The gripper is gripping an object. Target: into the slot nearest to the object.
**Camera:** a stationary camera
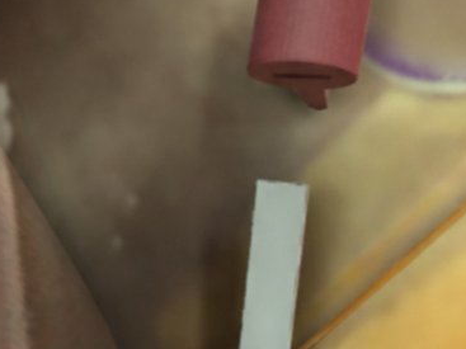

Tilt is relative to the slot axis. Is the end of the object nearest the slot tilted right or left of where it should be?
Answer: left
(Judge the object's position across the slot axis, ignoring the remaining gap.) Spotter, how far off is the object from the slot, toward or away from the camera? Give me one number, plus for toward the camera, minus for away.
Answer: +2 mm
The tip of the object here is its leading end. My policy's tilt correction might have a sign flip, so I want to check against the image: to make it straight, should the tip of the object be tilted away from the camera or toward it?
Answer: The tip should be tilted away from the camera.
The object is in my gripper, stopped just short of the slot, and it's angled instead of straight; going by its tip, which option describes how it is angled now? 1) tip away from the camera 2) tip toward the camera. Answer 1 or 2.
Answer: 2
